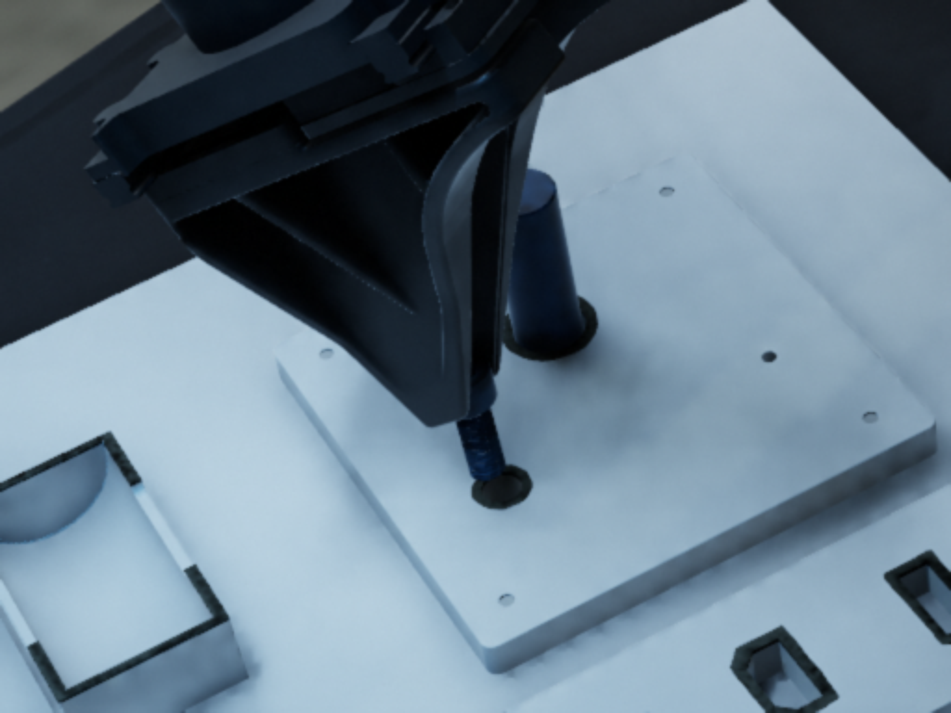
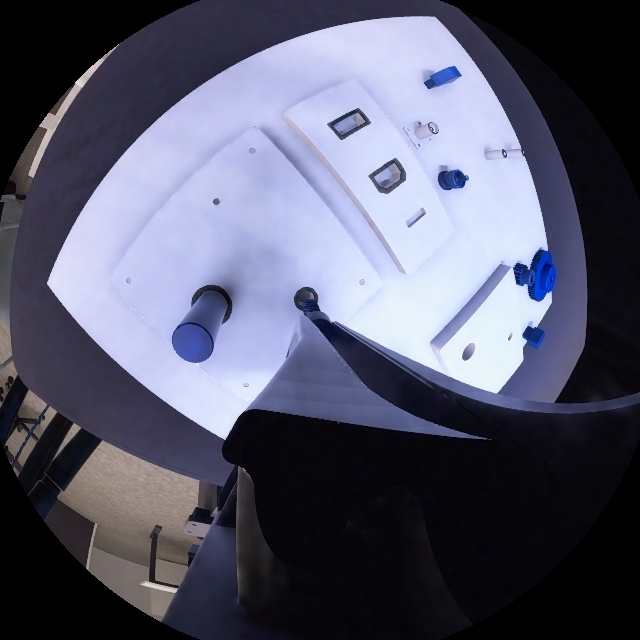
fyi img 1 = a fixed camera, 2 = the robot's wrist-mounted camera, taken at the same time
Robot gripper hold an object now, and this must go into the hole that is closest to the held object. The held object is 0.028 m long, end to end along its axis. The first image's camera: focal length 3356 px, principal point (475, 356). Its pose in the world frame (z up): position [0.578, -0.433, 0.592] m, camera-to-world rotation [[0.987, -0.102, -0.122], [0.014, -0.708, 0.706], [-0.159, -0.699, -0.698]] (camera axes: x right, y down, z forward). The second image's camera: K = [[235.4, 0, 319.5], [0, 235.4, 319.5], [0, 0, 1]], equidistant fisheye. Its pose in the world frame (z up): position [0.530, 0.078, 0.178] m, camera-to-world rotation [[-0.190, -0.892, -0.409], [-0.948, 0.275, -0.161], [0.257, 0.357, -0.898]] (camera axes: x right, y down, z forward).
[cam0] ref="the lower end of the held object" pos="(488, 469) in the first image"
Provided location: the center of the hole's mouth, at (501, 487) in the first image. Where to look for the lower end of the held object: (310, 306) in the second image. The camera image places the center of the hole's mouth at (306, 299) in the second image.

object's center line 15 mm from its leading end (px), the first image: (473, 417)
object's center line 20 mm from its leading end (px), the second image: (315, 324)
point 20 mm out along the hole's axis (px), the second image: (315, 311)
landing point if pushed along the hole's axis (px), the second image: (307, 302)
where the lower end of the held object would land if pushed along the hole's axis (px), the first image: (492, 488)
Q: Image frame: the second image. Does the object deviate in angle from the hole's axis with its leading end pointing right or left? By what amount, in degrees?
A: right, 5 degrees
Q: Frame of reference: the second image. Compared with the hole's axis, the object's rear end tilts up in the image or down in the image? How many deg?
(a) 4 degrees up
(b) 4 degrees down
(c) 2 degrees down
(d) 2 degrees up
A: b
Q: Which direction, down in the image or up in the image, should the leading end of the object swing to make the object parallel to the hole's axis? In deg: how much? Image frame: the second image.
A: down, 4 degrees
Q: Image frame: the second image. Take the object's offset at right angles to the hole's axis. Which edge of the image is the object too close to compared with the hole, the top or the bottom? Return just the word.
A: bottom
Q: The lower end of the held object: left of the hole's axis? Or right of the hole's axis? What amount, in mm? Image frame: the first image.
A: left, 2.0 mm
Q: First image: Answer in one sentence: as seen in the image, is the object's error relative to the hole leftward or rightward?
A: Its error is leftward.
